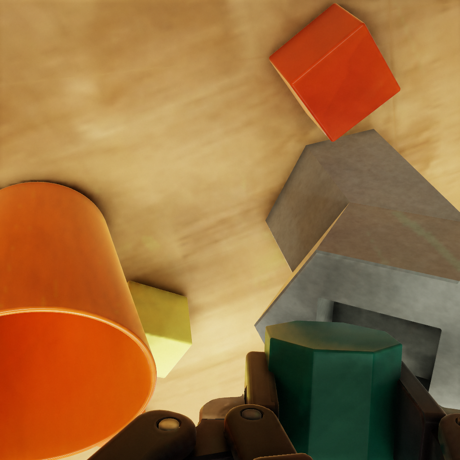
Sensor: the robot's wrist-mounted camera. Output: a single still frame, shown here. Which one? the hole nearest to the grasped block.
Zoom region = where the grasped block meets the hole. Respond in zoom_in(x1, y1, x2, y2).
zoom_in(220, 220, 460, 460)
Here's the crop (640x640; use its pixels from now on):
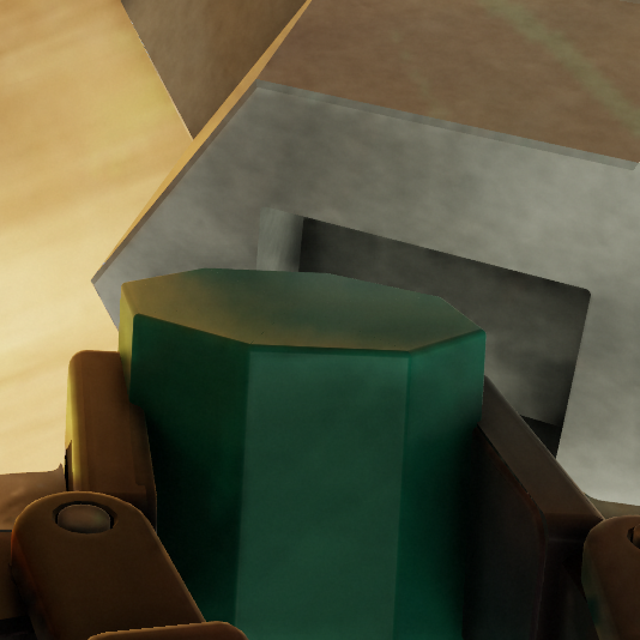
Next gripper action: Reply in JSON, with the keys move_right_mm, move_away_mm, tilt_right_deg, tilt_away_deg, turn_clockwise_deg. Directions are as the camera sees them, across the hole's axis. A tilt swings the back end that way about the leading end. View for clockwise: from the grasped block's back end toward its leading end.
{"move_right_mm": -0.1, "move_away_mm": -0.2, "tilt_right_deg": 24, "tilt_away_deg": 18, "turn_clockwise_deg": 13}
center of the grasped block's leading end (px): (375,441)
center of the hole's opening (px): (400,374)
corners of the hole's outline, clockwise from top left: (260,205), (591,290), (538,541), (243,444)
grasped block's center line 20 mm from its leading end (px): (277,477)
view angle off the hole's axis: 41°
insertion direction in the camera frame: [0.45, -0.42, 0.79]
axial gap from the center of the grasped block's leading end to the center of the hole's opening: 12.7 mm
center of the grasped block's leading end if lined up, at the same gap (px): (375,440)
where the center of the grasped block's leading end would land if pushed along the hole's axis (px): (401,376)
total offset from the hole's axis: 0.2 mm
